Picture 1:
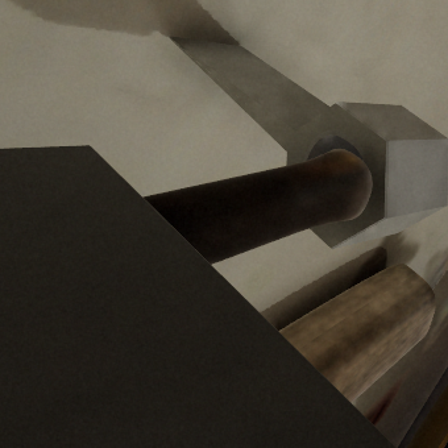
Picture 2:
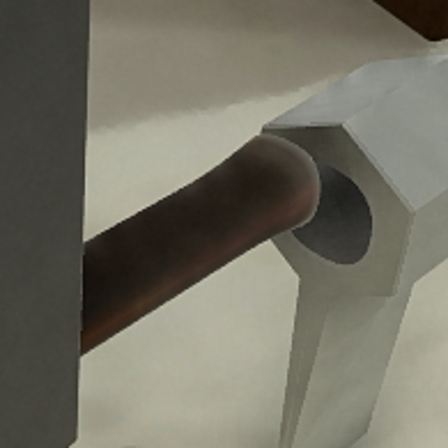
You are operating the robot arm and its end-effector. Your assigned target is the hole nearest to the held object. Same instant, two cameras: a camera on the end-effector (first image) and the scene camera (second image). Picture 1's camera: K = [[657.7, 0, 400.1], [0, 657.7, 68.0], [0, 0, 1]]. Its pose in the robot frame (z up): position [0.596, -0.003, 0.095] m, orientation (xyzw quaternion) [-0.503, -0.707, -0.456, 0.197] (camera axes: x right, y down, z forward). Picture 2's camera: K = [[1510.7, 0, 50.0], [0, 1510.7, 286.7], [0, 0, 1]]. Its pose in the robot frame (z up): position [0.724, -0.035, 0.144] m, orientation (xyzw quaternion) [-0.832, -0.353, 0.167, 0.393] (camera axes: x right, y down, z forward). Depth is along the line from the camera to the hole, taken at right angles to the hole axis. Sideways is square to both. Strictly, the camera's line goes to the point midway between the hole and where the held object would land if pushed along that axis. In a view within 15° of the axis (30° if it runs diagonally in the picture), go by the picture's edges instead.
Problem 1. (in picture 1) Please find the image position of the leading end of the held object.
(346, 183)
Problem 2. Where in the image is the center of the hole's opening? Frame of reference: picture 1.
(333, 175)
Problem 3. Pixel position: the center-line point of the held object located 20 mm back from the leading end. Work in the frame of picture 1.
(268, 206)
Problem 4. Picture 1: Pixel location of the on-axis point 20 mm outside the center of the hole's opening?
(253, 182)
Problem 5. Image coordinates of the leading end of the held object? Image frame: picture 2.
(285, 176)
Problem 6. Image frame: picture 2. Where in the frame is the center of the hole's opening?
(325, 212)
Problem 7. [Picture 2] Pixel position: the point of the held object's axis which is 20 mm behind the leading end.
(180, 239)
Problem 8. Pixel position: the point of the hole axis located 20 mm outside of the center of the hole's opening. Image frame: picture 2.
(217, 284)
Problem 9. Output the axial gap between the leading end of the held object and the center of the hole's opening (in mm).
5.3
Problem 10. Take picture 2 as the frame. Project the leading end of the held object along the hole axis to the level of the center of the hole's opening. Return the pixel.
(313, 159)
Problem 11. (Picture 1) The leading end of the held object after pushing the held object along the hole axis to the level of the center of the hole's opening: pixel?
(364, 180)
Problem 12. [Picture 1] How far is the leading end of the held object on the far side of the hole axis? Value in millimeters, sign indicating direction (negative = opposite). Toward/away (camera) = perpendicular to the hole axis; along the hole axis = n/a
-6.9
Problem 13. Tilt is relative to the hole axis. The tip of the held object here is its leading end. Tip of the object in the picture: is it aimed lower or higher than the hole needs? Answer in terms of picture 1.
higher
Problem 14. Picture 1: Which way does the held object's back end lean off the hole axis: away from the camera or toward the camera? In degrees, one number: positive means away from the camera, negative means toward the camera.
-2
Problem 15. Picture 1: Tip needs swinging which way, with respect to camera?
Toward the camera.
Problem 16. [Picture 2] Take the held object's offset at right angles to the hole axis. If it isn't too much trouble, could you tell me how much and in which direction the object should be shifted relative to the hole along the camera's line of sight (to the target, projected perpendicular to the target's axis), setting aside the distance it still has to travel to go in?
3.4 mm away from the camera
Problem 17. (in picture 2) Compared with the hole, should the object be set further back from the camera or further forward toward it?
Further back
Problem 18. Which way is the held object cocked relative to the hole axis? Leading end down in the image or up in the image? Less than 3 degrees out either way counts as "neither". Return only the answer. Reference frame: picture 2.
neither
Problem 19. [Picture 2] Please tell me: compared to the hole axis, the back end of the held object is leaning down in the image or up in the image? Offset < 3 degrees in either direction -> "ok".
ok
